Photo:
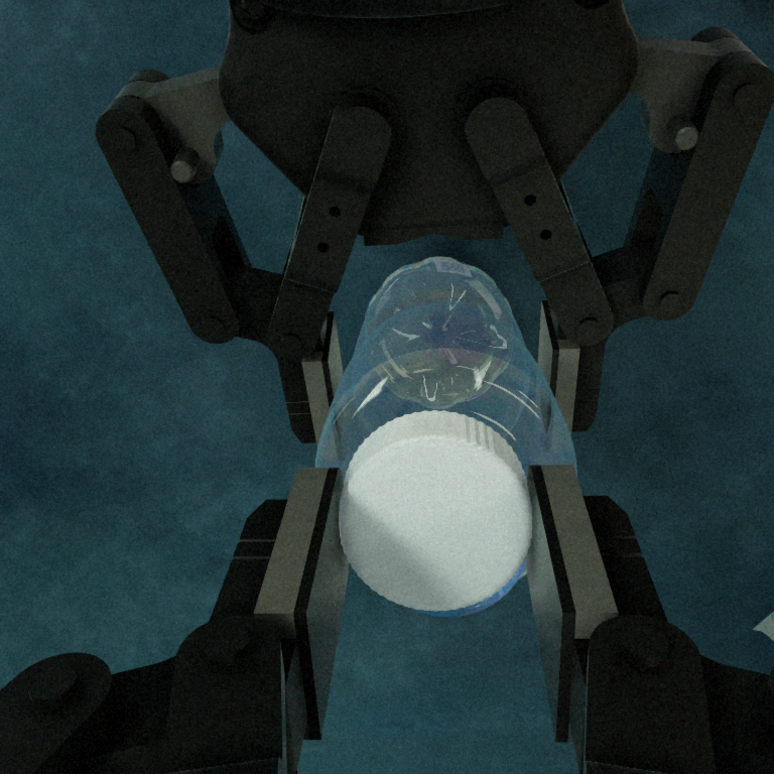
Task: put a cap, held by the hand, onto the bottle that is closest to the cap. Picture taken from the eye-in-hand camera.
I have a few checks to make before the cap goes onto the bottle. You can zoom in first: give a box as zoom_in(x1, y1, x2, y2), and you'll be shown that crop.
zoom_in(290, 340, 700, 750)
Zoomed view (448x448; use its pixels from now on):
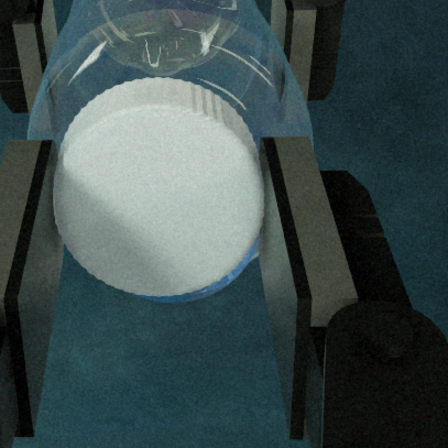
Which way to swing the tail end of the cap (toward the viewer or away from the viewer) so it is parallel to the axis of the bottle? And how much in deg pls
Toward, 1°
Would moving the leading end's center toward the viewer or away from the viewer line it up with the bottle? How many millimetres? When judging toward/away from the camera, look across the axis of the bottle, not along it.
Away, 11 mm
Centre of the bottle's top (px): (172, 229)
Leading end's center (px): (157, 171)
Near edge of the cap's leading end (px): (154, 76)
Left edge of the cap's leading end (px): (57, 173)
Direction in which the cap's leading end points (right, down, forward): [0.05, -0.30, 0.95]
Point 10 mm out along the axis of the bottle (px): (173, 260)
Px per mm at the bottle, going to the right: 6.2
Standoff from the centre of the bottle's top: 2 mm
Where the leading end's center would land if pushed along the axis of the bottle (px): (157, 165)
